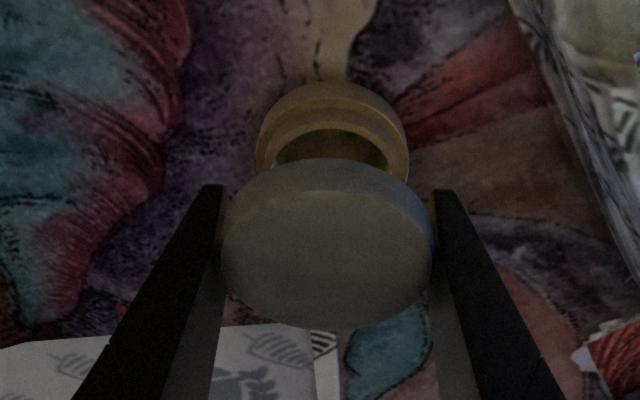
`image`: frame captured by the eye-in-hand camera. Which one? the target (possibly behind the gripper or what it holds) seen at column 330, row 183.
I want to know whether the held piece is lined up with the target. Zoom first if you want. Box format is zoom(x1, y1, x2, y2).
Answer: zoom(190, 0, 550, 360)
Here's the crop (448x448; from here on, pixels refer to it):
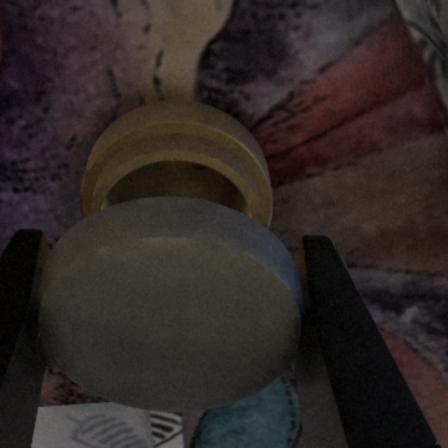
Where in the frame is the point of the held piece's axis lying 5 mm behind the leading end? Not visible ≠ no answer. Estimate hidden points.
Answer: (169, 319)
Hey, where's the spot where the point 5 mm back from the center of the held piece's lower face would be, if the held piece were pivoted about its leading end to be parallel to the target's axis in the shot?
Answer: (169, 316)
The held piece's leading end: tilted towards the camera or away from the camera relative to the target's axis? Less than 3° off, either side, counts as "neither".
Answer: Towards
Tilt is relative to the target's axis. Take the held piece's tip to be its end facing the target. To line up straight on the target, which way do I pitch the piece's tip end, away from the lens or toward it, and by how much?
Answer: Away from the lens, 8°
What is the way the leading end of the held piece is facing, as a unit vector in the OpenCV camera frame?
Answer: [0.04, -0.67, 0.74]
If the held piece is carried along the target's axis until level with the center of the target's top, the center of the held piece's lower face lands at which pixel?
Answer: (174, 199)
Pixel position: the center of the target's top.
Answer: (174, 228)
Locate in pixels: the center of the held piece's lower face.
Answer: (170, 295)
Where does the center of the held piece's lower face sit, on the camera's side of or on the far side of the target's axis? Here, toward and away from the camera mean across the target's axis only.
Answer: Camera's side
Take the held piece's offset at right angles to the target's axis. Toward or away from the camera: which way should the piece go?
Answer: Away from the camera
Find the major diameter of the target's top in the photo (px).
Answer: 175 px
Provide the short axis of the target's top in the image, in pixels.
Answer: 147 px
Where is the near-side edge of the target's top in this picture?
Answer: (178, 149)
